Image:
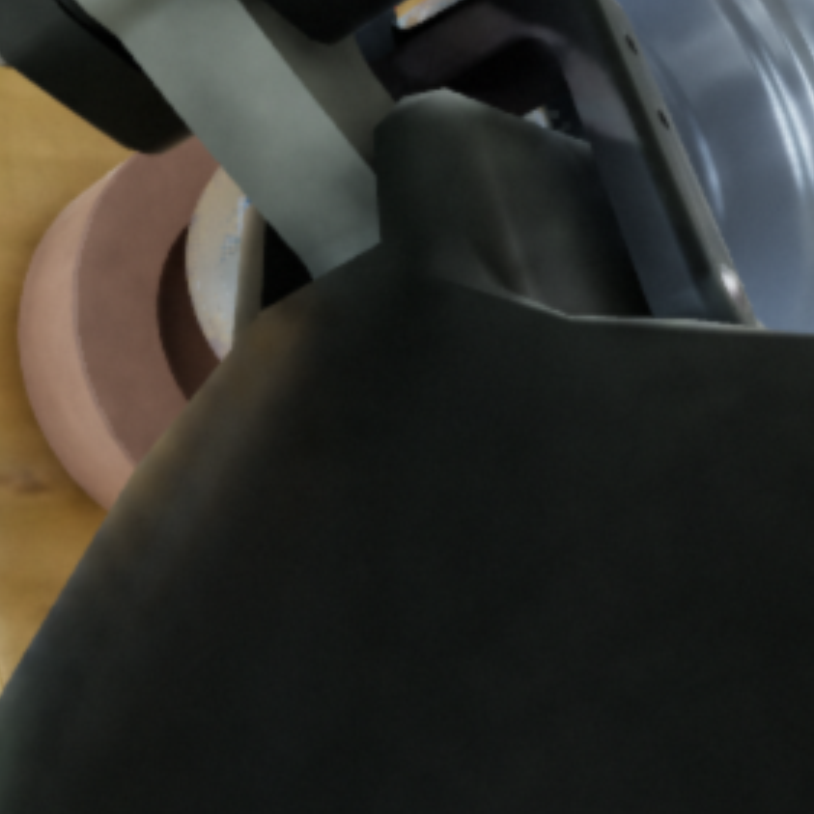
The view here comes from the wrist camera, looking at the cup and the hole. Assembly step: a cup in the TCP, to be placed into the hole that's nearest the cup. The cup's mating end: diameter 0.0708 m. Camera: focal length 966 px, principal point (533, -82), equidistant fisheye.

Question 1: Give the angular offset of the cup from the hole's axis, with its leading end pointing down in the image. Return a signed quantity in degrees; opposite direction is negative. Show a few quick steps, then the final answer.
Leading end at (310, 281)
50 mm back along its center line: (455, 221)
If it were straight, that would be at (457, 215)
The difference has a component of 5.0 px down in the image
At about 5.12 px/mm, that's 5.0 / 5.12 = 1.0 mm
Its back end leans asin(1.0 / 50) = 1° that way, so its leading end points up in the image
Final answer: -1
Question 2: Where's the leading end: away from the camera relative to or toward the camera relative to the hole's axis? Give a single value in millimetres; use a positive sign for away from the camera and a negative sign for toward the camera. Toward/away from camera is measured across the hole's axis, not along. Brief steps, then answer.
Leading end at (310, 281), hole at (281, 326)
Gap along the axis ≈ 30.6 mm
Pushed straight in, it lands at (241, 310)
Its miss has a component of 30.1 px toward the camera
Scale that way ≈ 3.14 px/mm
Offset = 30.1 / 3.14 = 9.6 mm
Final answer: -9.6
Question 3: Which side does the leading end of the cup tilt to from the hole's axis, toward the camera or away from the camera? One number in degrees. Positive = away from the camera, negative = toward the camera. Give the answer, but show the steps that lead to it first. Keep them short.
If it were straight, the cup would be seen about 39° from end-on
It's seen about 38° from end-on
Its back end leans 39 - 38 = 1° toward the camera, so its leading end points away from the camera
Final answer: 1
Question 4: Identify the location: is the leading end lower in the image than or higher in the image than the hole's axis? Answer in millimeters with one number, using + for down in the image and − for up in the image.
-7.6
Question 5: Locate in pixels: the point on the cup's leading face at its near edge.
(195, 324)
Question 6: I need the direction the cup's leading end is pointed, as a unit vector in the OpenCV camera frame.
[-0.72, 0.48, 0.51]
